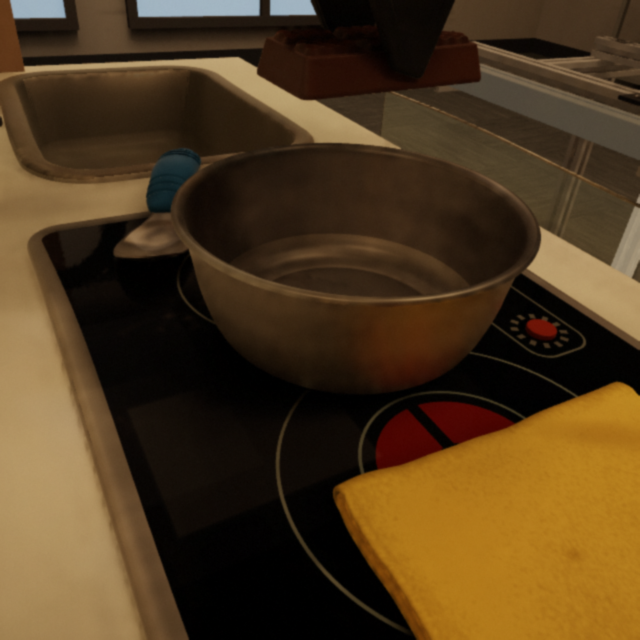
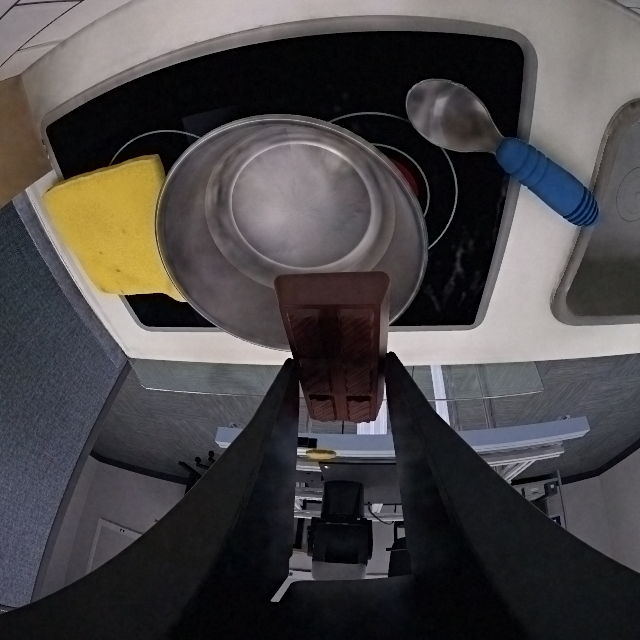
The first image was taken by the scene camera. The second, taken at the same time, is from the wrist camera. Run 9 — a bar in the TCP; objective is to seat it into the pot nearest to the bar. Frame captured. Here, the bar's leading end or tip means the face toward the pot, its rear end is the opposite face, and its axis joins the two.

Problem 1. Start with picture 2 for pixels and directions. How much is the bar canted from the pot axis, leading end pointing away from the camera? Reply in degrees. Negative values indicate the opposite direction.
1

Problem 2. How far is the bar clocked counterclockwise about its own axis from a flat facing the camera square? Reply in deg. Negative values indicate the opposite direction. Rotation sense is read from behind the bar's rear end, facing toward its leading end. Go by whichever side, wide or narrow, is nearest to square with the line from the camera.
7

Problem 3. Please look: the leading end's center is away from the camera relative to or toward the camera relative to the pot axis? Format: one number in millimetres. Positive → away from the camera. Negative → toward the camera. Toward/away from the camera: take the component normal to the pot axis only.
10

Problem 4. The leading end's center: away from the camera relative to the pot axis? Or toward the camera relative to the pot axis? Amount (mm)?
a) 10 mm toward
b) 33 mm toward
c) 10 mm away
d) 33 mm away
c
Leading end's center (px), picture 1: (370, 77)
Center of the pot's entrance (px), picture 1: (356, 202)
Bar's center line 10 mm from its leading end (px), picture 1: (373, 45)
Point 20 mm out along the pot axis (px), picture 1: (362, 143)
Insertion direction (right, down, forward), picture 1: [-0.06, 0.82, 0.57]
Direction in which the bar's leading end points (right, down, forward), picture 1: [-0.05, 0.81, 0.58]
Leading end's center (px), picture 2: (339, 350)
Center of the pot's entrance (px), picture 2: (284, 262)
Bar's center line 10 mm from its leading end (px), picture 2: (337, 372)
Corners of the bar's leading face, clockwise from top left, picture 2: (272, 274), (390, 270), (383, 400), (306, 399)
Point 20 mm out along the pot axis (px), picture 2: (274, 294)
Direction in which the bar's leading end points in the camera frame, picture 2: [0.09, -0.71, 0.70]
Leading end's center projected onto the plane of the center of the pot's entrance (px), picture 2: (342, 290)
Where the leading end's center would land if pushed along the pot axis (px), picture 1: (360, 171)

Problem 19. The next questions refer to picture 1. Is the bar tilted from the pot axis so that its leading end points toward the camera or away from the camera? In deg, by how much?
Away, 1°
